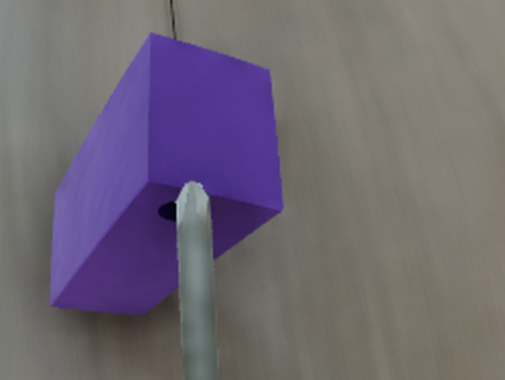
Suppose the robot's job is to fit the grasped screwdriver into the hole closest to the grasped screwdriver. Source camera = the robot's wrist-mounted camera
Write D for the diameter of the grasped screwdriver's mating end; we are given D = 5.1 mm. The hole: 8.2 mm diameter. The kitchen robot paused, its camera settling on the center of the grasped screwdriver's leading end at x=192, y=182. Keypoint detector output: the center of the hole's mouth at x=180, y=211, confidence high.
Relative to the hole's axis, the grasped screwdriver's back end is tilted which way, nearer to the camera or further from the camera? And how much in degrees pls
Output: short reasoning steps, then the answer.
Leading end at x=192, y=182
30 mm back along its center line: x=200, y=373
If it were straight, that would be at x=198, y=371
The difference has a component of 3.0 px further from the camera
At about 1.49 px/mm, that's 3.0 / 1.49 = 2.0 mm
Its back end leans asin(2.0 / 30) = 4° that way, so its leading end points nearer to the camera
Answer: further, 4 degrees
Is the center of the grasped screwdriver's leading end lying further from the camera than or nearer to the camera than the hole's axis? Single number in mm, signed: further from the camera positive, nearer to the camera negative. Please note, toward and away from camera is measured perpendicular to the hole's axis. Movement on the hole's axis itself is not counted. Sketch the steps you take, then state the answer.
Leading end at x=192, y=182, hole at x=180, y=211
Gap along the axis ≈ 3.4 mm
Pushed straight in, it lands at x=191, y=163
Its miss has a component of 46.8 px nearer to the camera
Scale that way ≈ 2.88 px/mm
Offset = 46.8 / 2.88 = 16.2 mm
Answer: -16.2
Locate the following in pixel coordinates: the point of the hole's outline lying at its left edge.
x=157, y=212
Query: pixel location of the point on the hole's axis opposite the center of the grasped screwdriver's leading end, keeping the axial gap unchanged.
x=180, y=228
